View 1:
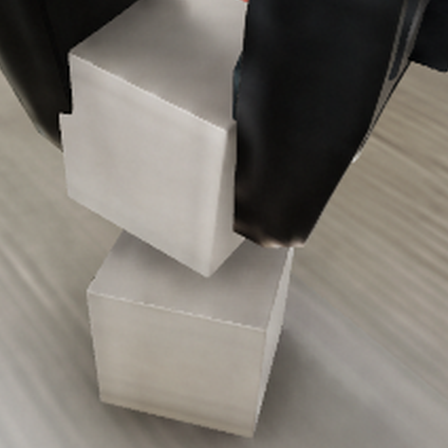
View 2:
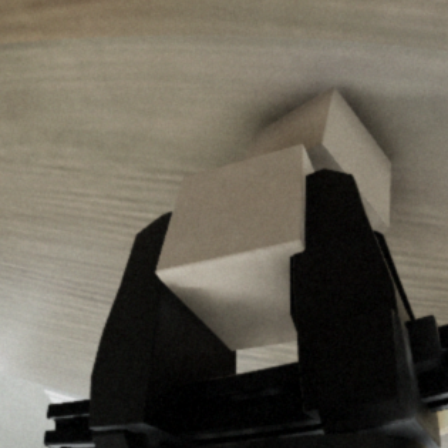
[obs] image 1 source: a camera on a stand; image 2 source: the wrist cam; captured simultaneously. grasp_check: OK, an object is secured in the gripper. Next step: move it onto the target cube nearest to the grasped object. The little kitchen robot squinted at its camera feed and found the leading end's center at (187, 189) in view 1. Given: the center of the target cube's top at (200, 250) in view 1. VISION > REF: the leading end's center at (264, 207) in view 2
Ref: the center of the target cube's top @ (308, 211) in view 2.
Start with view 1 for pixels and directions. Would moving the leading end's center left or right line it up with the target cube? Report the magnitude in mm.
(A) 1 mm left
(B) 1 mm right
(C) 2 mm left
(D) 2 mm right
D
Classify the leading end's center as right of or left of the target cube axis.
left
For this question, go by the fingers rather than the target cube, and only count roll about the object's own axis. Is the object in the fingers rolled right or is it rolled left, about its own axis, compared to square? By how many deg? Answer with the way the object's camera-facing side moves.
left, 7 deg
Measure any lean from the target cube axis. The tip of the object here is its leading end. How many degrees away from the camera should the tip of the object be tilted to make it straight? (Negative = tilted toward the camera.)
-7°
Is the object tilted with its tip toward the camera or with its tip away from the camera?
It's tilted 7° with its tip away from the camera.
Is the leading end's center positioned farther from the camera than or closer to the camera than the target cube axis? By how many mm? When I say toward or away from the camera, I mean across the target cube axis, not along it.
farther, 10 mm
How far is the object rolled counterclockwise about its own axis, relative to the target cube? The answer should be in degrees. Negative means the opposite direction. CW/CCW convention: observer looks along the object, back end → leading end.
-19
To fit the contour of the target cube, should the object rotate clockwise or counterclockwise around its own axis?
counterclockwise
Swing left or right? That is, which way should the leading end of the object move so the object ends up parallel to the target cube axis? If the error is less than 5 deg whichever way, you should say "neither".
neither
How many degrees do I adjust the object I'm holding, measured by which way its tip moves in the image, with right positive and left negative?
3°
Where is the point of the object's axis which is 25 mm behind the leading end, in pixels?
(196, 62)
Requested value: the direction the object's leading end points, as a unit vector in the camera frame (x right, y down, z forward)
[-0.11, 0.65, 0.75]
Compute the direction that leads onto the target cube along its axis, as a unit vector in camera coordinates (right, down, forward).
[-0.06, 0.74, 0.67]
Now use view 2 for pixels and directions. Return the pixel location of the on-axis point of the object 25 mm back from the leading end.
(255, 291)
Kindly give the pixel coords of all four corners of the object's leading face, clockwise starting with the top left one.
(182, 176), (303, 142), (340, 235), (233, 259)
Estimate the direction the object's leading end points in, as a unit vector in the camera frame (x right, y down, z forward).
[0.07, -0.69, 0.72]
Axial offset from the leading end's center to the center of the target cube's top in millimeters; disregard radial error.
5 mm
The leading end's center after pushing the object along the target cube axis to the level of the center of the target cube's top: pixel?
(268, 194)
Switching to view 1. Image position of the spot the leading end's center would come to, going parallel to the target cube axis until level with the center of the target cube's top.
(187, 212)
